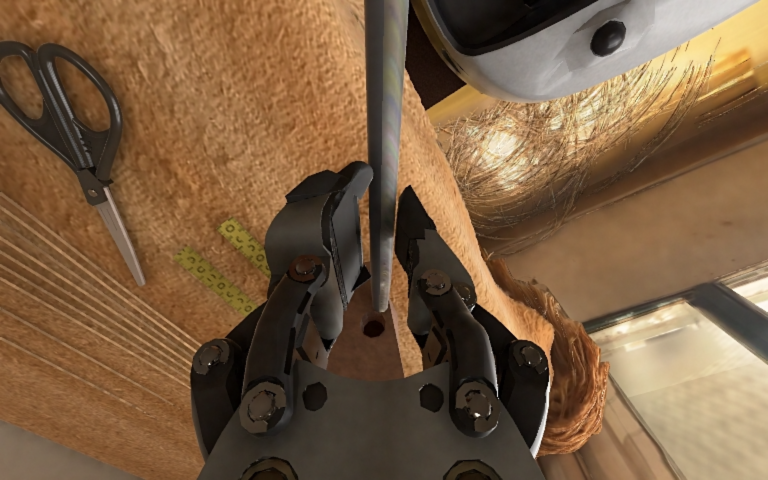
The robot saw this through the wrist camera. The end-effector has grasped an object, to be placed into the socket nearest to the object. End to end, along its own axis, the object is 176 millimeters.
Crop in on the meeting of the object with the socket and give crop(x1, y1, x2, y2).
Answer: crop(310, 240, 420, 350)
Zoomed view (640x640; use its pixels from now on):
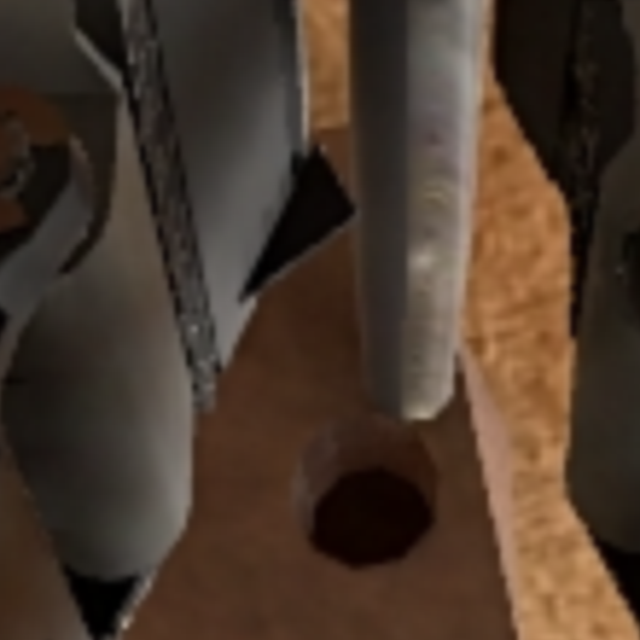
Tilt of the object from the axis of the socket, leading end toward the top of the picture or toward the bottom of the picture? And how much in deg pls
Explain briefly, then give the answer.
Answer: Leading end at (409,380)
50 mm back along its center line: (416,81)
If it were straight, that would be at (408,247)
The difference has a component of 176.7 px toward the top of the picture
At about 11.01 px/mm, that's 176.7 / 11.01 = 16.0 mm
Its rear end leans asin(16.0 / 50) = 19° that way, so its leading end points toward the bottom of the picture
Answer: down, 19 deg
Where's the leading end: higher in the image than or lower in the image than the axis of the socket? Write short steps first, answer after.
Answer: Leading end at (409,380), socket at (365,489)
Gap along the axis ≈ 3.8 mm
Pushed straight in, it lands at (409,388)
Its miss has a component of 100.7 px toward the top of the picture
Scale that way ≈ 9.16 px/mm
Offset = 100.7 / 9.16 = 11.0 mm
Answer: higher
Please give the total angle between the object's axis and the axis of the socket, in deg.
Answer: 19 deg
